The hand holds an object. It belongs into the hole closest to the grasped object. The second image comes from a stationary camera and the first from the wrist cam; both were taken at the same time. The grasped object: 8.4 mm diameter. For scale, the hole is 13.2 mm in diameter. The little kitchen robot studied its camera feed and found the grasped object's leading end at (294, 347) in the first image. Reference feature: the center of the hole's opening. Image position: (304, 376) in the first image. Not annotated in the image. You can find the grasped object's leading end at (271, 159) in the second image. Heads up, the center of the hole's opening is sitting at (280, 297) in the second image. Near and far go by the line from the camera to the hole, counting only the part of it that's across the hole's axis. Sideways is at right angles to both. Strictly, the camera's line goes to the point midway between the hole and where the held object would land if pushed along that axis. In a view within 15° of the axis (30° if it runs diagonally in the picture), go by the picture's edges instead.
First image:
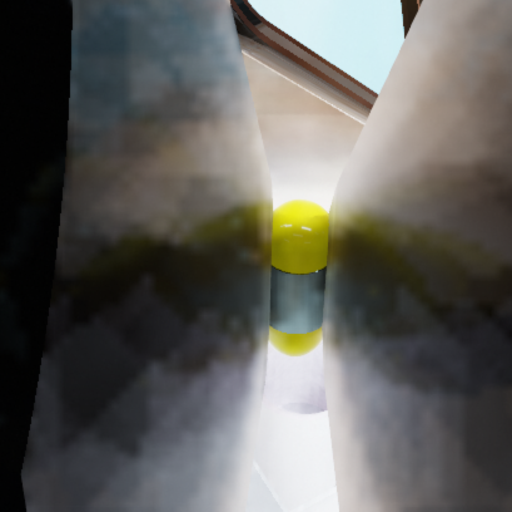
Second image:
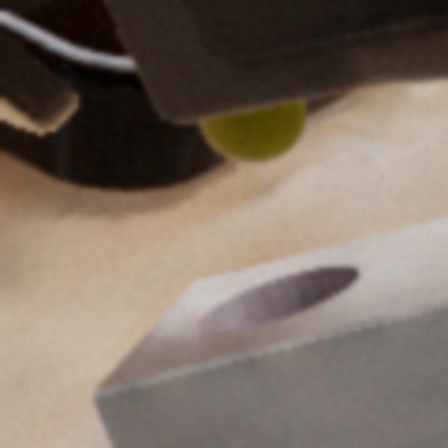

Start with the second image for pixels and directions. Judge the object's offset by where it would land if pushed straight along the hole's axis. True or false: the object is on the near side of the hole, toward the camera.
True

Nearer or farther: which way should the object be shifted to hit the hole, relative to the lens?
Farther
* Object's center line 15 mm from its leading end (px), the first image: (298, 253)
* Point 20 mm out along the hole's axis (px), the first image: (314, 268)
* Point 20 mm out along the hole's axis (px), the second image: (200, 79)
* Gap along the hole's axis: 13.2 mm
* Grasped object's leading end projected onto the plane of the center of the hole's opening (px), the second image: (323, 305)
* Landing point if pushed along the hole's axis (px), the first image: (288, 417)

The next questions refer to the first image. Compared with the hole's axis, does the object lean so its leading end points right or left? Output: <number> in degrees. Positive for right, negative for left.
1

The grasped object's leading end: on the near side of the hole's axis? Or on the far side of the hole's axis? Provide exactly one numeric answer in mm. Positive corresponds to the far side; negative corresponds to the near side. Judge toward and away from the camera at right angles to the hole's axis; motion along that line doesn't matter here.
-7.4
